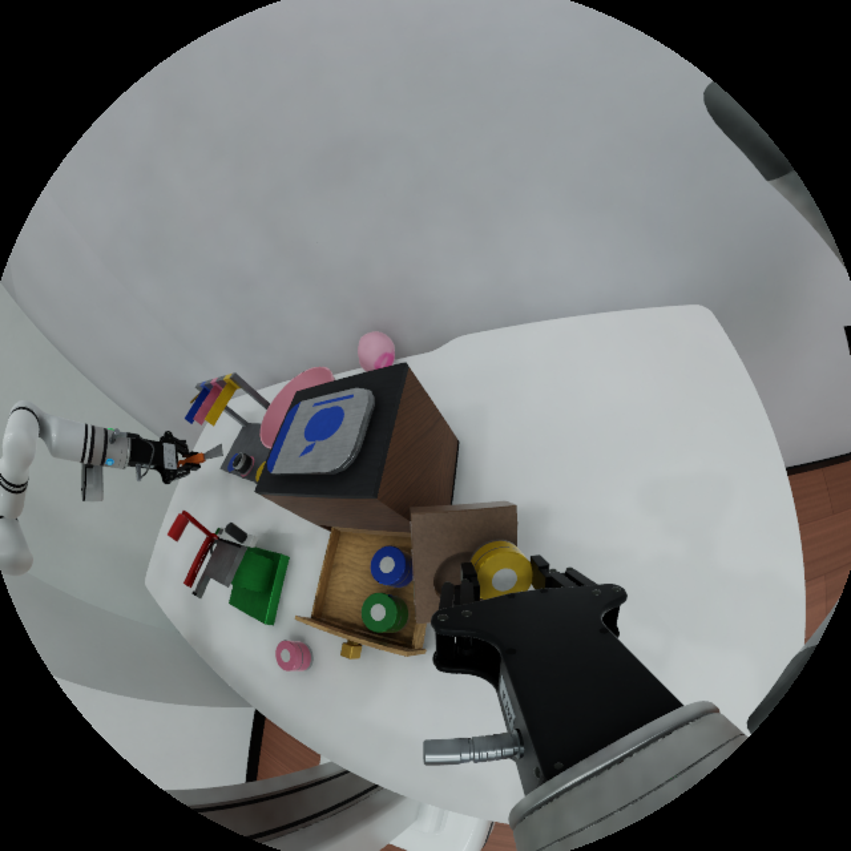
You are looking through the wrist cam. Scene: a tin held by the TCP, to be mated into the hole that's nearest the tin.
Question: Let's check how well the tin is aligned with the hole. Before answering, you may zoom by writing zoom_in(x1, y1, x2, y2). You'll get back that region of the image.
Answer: zoom_in(410, 440, 590, 620)
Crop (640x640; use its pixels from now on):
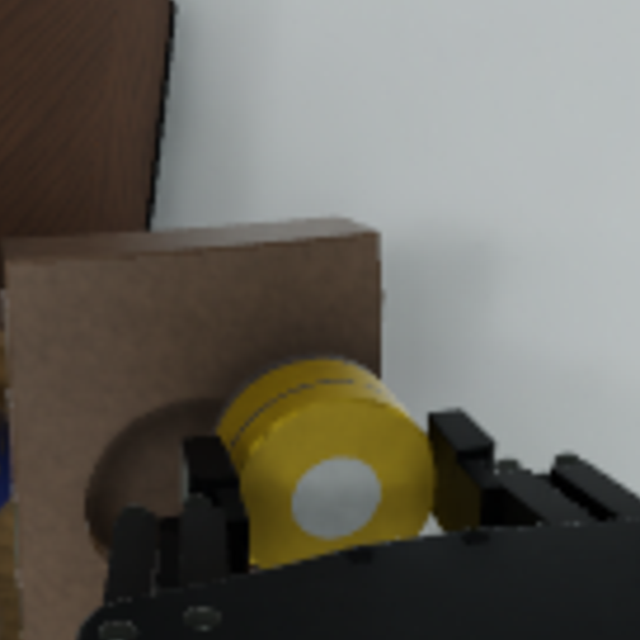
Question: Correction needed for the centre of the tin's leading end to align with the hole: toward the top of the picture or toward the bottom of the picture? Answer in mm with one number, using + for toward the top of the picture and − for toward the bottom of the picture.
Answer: -12.4
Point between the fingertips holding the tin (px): [327, 473]
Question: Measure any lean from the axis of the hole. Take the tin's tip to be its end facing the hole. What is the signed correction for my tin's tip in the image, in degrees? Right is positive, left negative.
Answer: -5°
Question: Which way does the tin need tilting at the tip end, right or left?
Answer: Left
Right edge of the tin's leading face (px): [396, 435]
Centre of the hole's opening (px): [194, 500]
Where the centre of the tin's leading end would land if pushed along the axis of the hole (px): [299, 435]
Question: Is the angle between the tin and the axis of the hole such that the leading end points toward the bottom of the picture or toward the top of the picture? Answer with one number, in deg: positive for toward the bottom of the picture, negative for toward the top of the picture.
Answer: -3
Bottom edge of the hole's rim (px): [191, 595]
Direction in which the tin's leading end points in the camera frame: [0.01, 0.05, 1.00]
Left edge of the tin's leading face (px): [210, 446]
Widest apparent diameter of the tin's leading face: 191 px
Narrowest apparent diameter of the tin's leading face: 165 px
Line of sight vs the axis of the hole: 26 degrees
